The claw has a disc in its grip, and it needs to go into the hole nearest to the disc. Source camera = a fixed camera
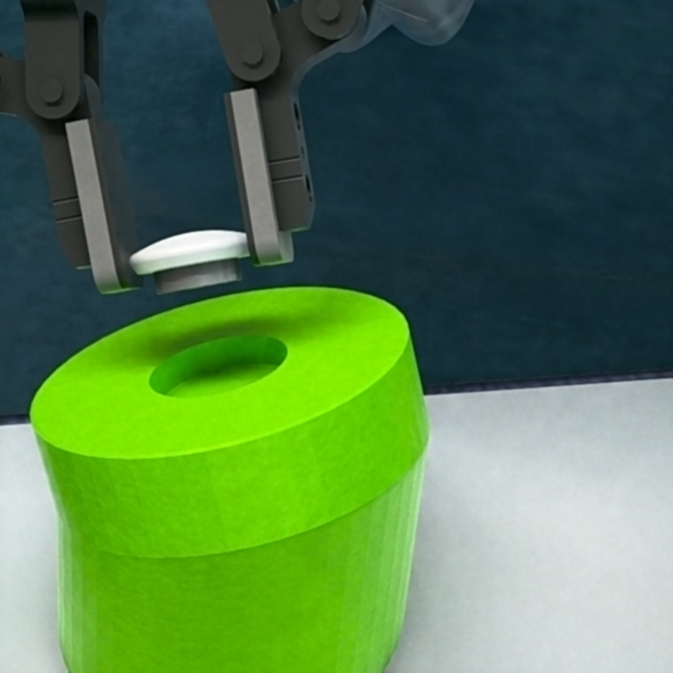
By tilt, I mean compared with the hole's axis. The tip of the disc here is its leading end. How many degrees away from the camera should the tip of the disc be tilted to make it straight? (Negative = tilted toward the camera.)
21°
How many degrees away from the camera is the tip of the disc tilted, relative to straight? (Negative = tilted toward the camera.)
-21°
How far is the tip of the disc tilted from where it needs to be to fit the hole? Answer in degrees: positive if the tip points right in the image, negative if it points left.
-4°
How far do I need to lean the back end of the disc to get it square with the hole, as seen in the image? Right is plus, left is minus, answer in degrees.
-4°
